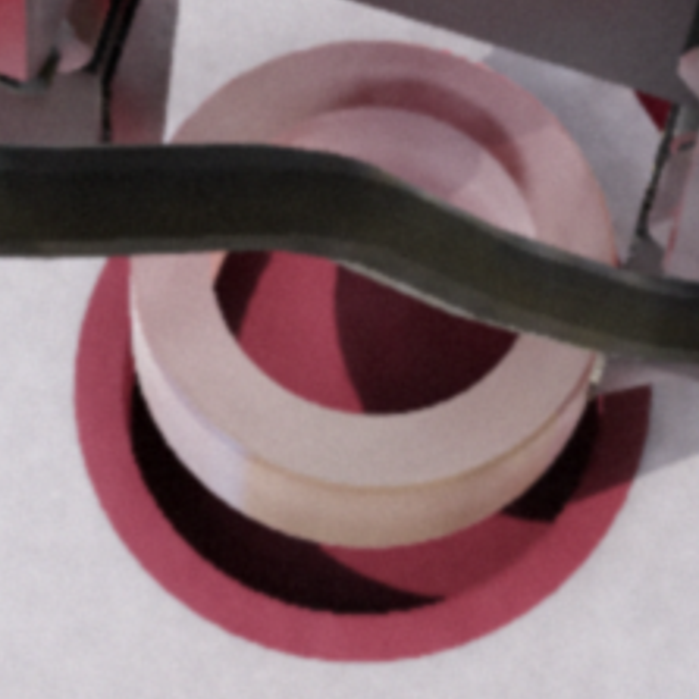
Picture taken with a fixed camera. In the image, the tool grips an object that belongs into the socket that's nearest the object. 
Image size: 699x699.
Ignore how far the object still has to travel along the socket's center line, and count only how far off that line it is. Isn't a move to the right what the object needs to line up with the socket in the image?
No
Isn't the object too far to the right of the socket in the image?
Yes
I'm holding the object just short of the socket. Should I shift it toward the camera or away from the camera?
I should shift it toward the camera.
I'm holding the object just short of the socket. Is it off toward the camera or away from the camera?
It's off away from the camera.
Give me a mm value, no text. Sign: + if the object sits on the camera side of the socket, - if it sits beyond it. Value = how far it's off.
-3.5
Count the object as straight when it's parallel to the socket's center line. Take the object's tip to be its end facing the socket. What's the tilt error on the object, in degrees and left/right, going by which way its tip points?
4° left
